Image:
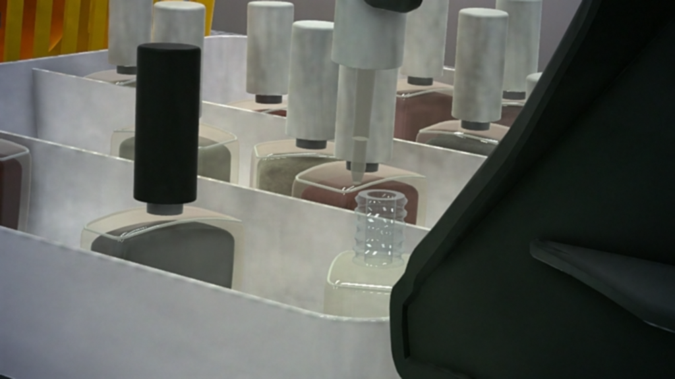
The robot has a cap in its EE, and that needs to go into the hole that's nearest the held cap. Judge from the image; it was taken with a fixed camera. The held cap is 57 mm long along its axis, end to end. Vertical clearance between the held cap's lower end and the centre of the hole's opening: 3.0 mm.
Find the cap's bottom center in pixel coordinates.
[356, 182]

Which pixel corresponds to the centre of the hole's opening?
[381, 194]

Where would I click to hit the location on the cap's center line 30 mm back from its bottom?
[368, 48]

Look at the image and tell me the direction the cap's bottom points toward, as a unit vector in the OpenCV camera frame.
[-0.08, 0.96, 0.28]

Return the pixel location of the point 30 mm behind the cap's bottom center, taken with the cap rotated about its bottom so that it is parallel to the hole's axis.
[363, 46]

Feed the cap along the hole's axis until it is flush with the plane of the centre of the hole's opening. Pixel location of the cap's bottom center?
[356, 196]

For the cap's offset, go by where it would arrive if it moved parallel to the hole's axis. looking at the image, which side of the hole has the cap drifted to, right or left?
left

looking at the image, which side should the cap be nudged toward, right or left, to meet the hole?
right

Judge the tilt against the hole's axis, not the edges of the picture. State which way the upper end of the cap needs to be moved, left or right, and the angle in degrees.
Left, 2 degrees

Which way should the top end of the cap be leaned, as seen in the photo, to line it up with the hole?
Left

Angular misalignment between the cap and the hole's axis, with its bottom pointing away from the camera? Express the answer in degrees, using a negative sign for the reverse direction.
3

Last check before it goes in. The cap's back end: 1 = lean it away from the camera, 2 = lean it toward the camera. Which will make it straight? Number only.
1
